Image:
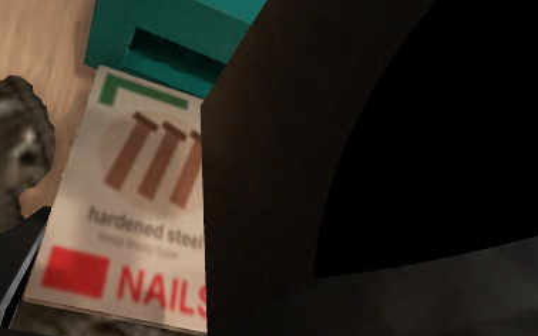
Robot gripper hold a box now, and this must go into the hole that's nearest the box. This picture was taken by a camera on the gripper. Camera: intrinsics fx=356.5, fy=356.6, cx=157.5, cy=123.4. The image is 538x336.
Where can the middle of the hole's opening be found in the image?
(199, 76)

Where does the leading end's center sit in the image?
(162, 102)

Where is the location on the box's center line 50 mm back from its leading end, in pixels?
(144, 202)

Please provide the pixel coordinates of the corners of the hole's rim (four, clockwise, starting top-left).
(135, 26), (284, 88), (252, 117), (121, 64)

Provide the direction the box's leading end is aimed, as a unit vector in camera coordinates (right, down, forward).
[0.15, -0.84, 0.52]

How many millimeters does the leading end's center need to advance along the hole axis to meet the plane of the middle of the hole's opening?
6.9 mm

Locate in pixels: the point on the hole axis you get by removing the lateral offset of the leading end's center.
(196, 88)

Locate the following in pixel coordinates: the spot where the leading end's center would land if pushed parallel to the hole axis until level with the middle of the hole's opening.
(165, 90)

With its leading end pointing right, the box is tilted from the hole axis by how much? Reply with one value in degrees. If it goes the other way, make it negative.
-5

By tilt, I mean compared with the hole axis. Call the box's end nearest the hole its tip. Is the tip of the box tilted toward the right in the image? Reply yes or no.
no

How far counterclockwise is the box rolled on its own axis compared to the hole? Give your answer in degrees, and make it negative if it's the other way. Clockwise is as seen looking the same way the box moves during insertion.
-2

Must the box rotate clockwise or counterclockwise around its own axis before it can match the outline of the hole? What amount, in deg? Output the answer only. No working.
Counterclockwise, 2°

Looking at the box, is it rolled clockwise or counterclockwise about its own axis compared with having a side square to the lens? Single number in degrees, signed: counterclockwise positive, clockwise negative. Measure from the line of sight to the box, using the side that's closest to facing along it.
-13

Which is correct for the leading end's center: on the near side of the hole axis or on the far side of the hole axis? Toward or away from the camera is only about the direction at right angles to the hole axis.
Far side

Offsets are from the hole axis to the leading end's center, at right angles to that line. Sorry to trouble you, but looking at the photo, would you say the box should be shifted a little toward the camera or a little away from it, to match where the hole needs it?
toward

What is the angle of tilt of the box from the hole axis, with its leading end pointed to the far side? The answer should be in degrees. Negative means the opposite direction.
-1
